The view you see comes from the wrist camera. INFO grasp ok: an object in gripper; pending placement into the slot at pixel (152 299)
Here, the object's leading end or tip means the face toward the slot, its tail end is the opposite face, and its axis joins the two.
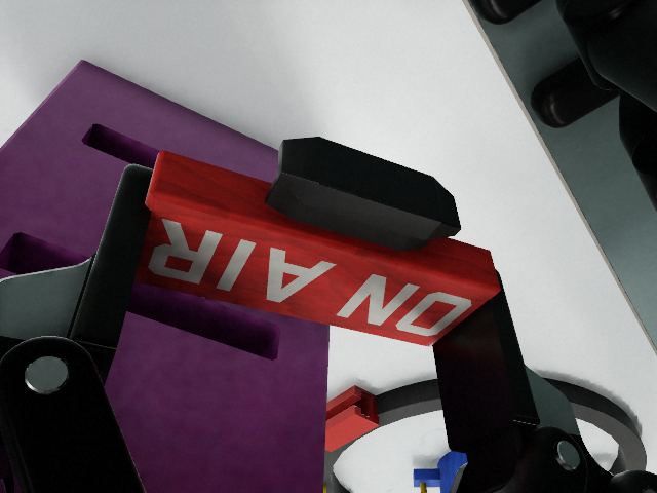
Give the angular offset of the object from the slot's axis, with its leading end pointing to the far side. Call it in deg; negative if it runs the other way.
7.3
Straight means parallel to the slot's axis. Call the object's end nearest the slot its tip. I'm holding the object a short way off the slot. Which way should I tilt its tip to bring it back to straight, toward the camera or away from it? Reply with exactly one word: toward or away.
toward
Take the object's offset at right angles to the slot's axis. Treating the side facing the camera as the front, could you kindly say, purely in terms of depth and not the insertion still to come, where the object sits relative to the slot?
In front of it
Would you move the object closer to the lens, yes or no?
No
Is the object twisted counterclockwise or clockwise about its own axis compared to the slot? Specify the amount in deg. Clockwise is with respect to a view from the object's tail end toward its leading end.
Counterclockwise, 6.9°
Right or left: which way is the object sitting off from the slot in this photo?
right
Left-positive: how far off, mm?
-29.8 mm
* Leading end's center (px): (293, 297)
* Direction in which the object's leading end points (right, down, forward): [-0.42, 0.58, 0.70]
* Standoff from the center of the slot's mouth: 31.5 mm
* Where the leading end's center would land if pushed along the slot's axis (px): (242, 366)
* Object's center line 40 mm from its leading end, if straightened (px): (386, 171)
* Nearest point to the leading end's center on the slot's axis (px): (189, 219)
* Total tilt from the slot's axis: 7.4°
